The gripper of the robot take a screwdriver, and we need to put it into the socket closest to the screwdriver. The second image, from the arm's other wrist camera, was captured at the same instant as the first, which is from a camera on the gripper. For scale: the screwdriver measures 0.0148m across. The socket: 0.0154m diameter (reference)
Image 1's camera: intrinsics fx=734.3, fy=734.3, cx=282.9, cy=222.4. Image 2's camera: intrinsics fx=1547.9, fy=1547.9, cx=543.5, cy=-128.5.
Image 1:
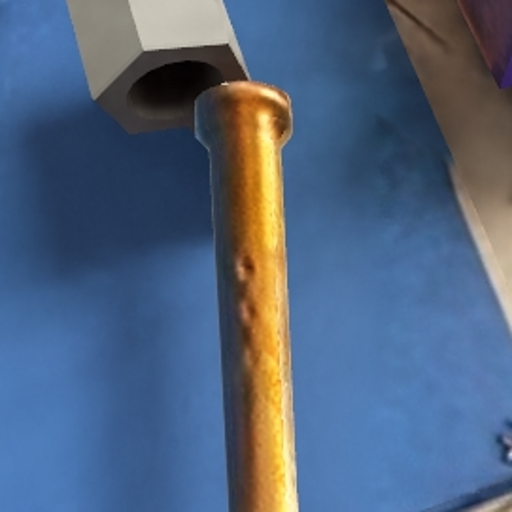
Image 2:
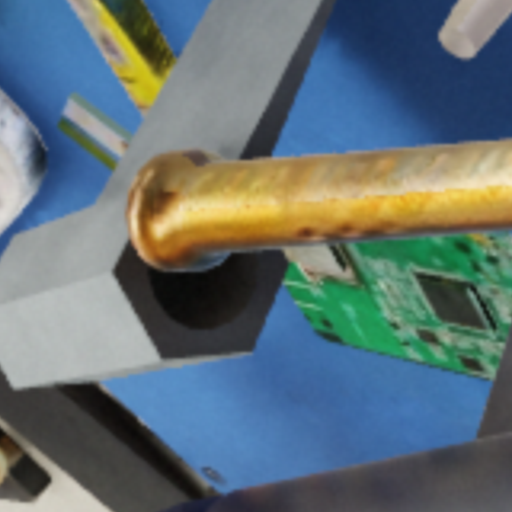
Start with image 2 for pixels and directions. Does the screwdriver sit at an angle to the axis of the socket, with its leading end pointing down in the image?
no
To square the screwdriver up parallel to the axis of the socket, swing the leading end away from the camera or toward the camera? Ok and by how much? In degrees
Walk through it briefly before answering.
Leading end at (166, 211)
50 mm back along its center line: (470, 188)
If it were straight, that would be at (379, 138)
The difference has a component of 84.3 px away from the camera
At about 7.73 px/mm, that's 84.3 / 7.73 = 10.9 mm
Its rear end leans asin(10.9 / 50) = 13° that way, so its leading end points toward the camera
Answer: away, 13°
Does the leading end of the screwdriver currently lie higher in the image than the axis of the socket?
yes
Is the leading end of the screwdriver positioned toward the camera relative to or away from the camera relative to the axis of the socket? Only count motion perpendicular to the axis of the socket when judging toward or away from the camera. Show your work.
Image 2: leading end at (166, 211), socket at (204, 267)
Image 1: leading end at (242, 96), socket at (175, 91)
Let g be the gap along the axis, d the offset away from image 2's camera, and s the offset downward in image 2
s ≈ -8.3 mm
In image 2 it looks -3.1 mm out along the axis: 0.46 g + 0.89 d + 0.04 s = -3.1
In image 1 it looks 3.5 mm out along the axis: 0.84 g + 0.44 d - 0.31 s = 3.5
Solving: g = 3.7 mm, d = -5.0 mm
Answer: toward
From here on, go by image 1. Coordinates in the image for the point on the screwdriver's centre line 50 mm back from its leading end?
(258, 426)
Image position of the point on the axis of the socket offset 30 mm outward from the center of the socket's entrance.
(229, 264)
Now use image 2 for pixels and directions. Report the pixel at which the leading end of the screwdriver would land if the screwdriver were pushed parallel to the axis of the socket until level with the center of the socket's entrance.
(153, 216)
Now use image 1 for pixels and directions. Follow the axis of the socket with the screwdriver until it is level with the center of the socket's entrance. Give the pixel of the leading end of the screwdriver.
(235, 76)
